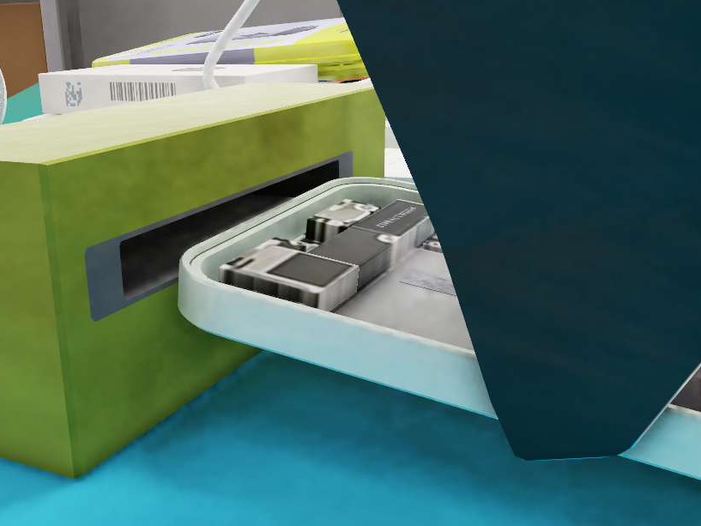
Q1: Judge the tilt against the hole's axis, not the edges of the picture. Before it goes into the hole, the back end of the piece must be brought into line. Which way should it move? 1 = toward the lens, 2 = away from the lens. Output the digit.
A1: 1
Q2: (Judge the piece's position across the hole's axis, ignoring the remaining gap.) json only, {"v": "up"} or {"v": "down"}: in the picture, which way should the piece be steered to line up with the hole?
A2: {"v": "up"}
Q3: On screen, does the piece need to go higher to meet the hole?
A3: Yes
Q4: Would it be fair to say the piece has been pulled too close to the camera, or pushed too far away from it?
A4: pushed
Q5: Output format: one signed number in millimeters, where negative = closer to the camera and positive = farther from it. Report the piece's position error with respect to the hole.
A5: 1.5
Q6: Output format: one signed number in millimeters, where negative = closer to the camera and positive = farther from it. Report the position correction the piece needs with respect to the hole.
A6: -1.5
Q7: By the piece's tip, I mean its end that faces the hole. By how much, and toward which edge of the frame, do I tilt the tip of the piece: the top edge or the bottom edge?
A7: 7° toward the bottom edge
